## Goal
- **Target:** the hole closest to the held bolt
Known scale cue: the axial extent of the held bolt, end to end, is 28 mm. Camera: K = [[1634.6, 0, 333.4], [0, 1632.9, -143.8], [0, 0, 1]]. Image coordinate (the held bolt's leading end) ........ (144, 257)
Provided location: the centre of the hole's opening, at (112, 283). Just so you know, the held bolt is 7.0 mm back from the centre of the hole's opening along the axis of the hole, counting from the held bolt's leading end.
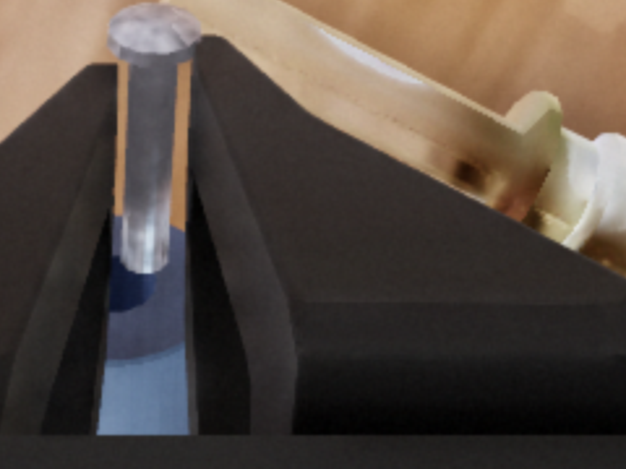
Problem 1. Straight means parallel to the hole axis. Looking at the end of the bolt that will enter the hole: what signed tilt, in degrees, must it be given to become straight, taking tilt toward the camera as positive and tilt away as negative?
2°
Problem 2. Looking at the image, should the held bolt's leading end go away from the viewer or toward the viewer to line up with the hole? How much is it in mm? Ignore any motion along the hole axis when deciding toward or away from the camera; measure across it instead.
away, 4.8 mm
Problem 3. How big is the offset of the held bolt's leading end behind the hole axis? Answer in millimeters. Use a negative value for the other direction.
-4.8
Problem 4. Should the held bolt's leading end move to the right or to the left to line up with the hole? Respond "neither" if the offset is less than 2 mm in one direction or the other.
left
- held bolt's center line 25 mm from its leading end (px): (154, 42)
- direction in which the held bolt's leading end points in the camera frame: [-0.09, 0.89, 0.45]
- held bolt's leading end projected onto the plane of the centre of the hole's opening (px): (142, 314)
